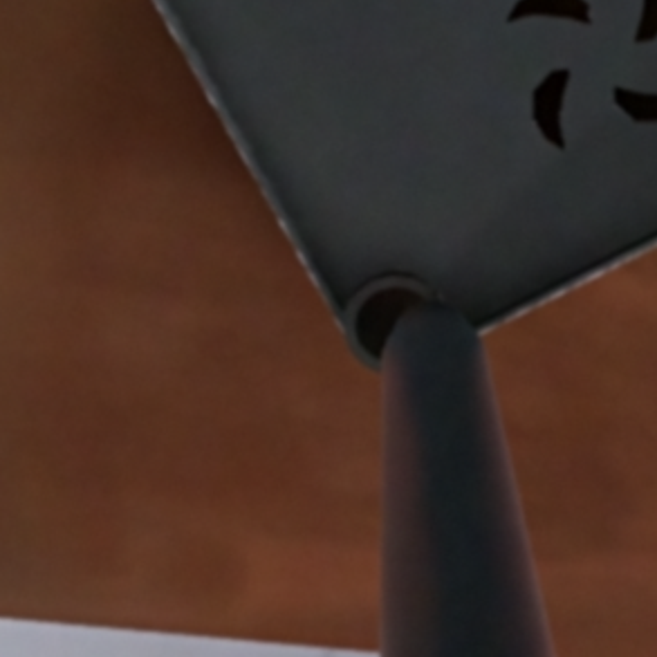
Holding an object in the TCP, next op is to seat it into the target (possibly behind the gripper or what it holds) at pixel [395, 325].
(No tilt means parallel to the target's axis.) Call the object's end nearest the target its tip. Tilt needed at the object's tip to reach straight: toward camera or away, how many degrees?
Toward, 8°

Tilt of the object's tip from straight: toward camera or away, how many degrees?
Away, 8°

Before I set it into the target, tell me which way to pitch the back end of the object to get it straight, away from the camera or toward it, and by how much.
Away from the camera by 8°

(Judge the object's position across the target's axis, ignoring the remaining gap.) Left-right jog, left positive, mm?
5.5 mm

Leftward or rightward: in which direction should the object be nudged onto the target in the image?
Leftward

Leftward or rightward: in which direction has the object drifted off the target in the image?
Rightward

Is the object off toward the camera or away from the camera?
away from the camera

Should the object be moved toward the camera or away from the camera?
toward the camera

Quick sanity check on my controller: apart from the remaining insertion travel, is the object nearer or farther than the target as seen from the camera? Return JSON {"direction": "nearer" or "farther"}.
{"direction": "farther"}
